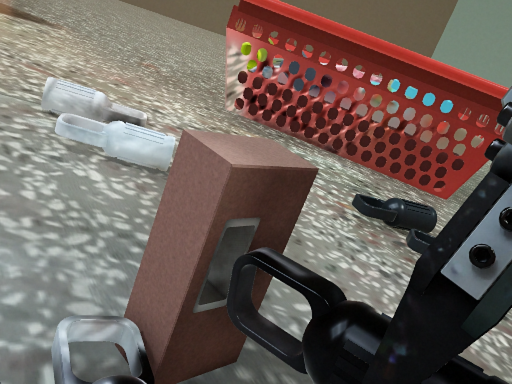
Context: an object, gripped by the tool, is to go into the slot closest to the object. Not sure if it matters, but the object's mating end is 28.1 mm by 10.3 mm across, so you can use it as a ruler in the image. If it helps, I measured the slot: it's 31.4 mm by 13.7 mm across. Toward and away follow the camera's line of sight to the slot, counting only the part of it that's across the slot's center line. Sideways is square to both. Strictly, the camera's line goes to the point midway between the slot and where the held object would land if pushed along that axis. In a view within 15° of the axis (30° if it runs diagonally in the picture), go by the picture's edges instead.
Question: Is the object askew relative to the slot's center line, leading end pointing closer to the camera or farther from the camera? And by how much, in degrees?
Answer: 1° closer
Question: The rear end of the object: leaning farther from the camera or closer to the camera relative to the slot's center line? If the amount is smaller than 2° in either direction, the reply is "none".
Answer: none
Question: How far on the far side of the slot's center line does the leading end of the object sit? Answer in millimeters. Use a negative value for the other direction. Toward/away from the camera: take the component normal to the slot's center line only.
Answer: 0
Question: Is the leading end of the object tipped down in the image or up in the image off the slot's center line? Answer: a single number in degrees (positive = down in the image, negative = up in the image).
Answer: 9
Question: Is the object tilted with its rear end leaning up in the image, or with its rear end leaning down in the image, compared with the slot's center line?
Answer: up
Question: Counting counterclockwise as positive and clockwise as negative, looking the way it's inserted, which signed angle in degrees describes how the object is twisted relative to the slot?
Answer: 7°
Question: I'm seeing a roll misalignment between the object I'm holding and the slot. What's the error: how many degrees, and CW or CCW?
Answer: 7° CCW
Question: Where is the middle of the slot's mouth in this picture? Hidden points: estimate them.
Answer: [226, 265]
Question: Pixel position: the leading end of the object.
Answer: [238, 279]
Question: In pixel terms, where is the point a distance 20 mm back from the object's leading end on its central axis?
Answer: [285, 309]
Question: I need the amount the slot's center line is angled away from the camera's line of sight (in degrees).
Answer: 56
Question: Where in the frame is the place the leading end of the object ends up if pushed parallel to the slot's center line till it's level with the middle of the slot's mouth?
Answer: [225, 266]
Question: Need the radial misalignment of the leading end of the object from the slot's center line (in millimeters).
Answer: 0
